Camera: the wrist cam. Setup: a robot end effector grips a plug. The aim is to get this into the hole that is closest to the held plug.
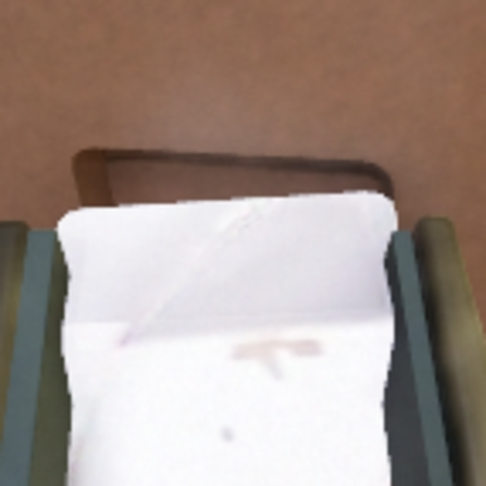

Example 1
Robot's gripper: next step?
Swing the plug's rear end 14 deg to the left and 3 deg further from the camera, pivoting on its leading end. Turn it 4 deg anticlockwise, as seen from its rear end. Shift the plug 3 mm further from the camera. Then slide it straight in.
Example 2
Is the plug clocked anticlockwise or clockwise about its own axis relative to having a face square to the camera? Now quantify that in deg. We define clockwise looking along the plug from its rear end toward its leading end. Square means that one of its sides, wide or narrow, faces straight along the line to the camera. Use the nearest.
anticlockwise, 5 deg
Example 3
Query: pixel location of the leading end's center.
[226, 299]
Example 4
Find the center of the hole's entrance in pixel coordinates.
[234, 268]
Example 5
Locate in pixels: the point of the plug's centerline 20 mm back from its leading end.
[225, 425]
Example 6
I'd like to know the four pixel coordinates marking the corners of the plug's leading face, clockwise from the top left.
[39, 203], [387, 182], [381, 379], [97, 392]
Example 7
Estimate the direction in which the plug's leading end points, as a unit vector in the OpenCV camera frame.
[0.01, -0.61, 0.79]
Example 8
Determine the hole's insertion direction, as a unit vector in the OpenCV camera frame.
[0.25, -0.60, 0.76]
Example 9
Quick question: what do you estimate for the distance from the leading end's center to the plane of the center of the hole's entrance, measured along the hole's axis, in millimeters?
8 mm
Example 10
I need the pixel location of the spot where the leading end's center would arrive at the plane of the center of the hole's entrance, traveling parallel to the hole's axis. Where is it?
[239, 257]
